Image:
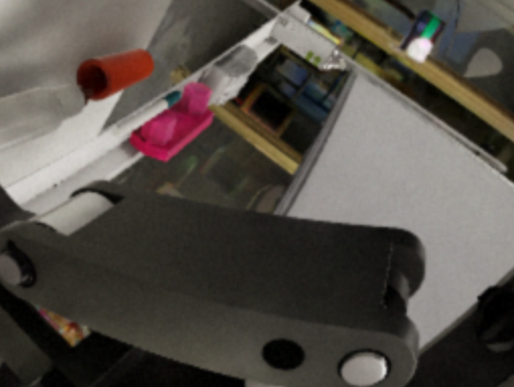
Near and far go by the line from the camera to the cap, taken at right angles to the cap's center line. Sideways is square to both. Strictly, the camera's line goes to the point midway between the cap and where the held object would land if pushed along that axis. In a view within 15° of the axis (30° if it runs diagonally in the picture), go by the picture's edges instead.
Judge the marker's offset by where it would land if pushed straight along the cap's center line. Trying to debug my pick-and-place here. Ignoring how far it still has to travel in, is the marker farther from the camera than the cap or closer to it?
Closer

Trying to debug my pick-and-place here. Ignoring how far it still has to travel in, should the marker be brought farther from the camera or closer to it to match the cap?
Farther

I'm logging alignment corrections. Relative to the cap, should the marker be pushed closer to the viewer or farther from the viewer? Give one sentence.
It should be pushed farther from the viewer.

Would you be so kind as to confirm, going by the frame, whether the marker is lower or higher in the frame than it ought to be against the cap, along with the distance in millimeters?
Lower, 3.8 mm

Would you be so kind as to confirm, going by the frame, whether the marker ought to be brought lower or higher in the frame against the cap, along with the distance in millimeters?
Higher, 3.8 mm

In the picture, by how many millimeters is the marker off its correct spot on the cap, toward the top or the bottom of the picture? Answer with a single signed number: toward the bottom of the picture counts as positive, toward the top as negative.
+3.8 mm
